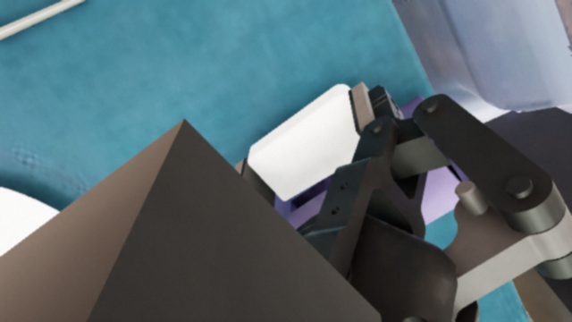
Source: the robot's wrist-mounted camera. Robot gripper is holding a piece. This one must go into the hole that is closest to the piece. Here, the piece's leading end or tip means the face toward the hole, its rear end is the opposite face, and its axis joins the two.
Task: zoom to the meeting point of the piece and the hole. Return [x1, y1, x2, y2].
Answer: [240, 60, 440, 260]
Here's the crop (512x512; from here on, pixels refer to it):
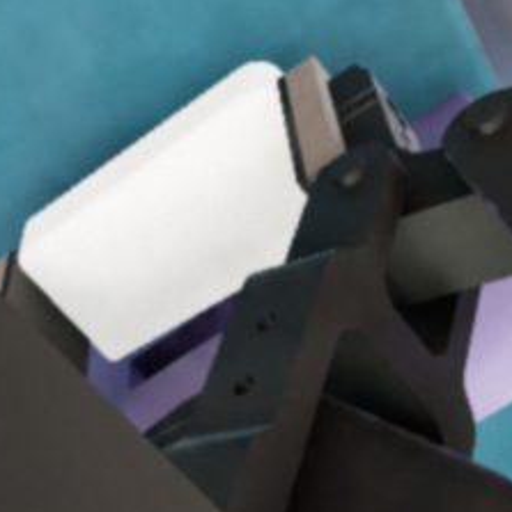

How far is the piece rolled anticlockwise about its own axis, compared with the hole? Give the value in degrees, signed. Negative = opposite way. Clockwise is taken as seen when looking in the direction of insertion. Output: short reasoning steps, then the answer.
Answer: Across its leading end, its midline runs from [113, 346] to [368, 197]
Matched to the hole, that would run from [113, 357] to [364, 188]
So it's rolled about 7° clockwise
Final answer: -7

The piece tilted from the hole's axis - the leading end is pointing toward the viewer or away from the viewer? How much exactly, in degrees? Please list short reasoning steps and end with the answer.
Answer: Leading end at [234, 275]
30 mm back along its center line: [135, 158]
If it were straight, that would be at [135, 149]
The difference has a component of 5.1 px toward the viewer
At about 1.24 px/mm, that's 5.1 / 1.24 = 4.1 mm
Its rear end leans asin(4.1 / 30) = 8° that way, so its leading end points away from the viewer
Final answer: Away, 8°

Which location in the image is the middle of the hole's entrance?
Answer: [252, 294]

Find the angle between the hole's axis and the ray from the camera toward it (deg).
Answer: 68°

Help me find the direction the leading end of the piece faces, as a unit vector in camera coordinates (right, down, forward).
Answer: [0.61, 0.68, 0.40]

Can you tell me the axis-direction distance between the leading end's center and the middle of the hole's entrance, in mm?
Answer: 5.3 mm

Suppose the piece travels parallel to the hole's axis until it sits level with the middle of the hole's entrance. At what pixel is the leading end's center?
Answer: [251, 296]

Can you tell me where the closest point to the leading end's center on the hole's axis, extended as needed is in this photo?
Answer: [235, 273]
